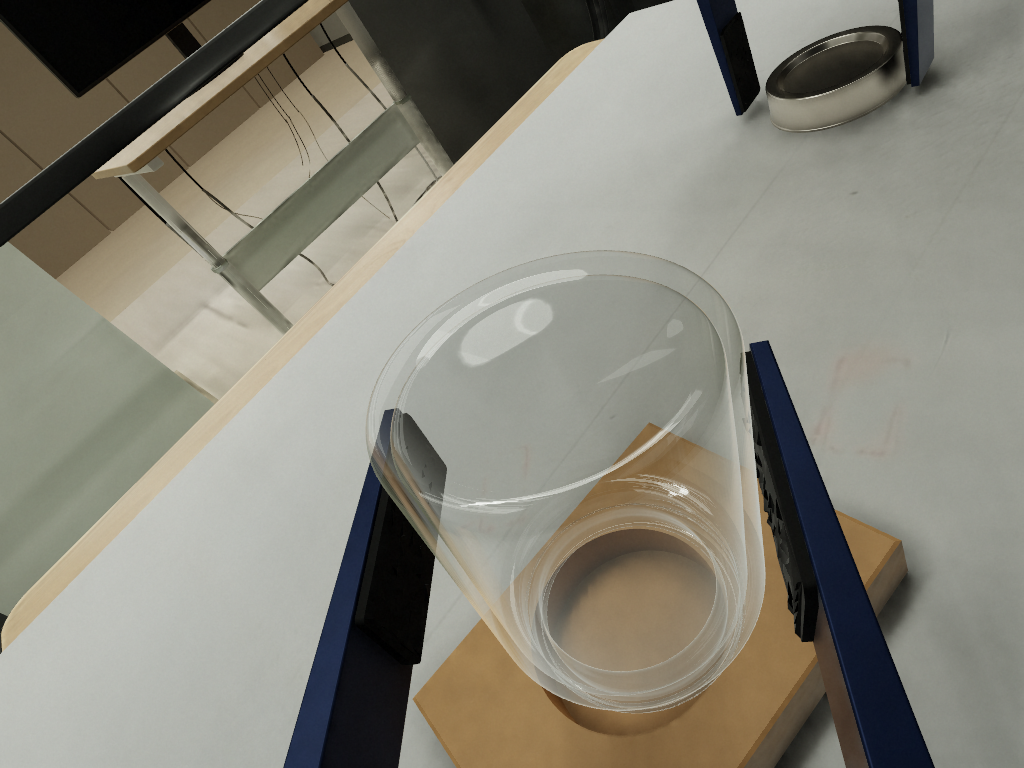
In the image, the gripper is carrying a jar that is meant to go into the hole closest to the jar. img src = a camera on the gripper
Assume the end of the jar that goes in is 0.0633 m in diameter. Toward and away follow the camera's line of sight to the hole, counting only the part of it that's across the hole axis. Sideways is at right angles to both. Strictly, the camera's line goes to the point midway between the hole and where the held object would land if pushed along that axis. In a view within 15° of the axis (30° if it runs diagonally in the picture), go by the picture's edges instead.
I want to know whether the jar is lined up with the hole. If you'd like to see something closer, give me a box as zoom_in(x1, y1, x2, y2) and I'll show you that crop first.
zoom_in(340, 148, 960, 768)
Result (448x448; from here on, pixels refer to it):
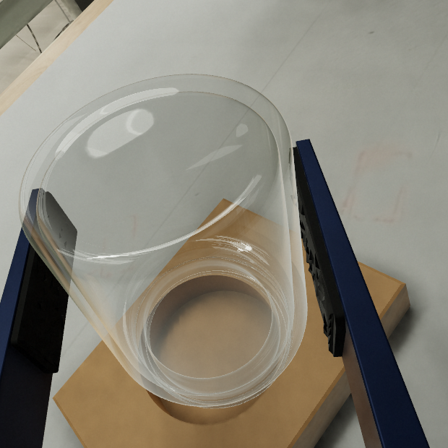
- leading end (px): (212,330)
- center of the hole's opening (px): (203,341)
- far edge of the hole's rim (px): (163,296)
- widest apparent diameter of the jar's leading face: 149 px
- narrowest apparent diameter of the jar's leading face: 141 px
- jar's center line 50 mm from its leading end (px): (186,261)
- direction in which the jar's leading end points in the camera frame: [0.31, 0.70, 0.64]
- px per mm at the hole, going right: 2.3
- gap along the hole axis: 12.4 mm
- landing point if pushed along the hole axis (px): (223,342)
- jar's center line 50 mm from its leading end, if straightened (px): (160,270)
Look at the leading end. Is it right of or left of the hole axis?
right
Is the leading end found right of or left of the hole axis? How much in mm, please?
right, 5.9 mm
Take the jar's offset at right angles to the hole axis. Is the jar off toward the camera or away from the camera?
toward the camera
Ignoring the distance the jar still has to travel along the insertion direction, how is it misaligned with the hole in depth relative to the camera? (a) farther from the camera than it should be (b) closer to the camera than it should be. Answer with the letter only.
b
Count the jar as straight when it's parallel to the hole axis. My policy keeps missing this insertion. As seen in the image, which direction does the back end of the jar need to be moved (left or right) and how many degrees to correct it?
Left, 9.8 degrees
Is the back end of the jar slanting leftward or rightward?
It slants rightward.
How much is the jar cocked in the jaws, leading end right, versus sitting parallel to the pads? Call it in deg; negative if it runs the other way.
-0.3
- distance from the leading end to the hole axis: 8.9 mm
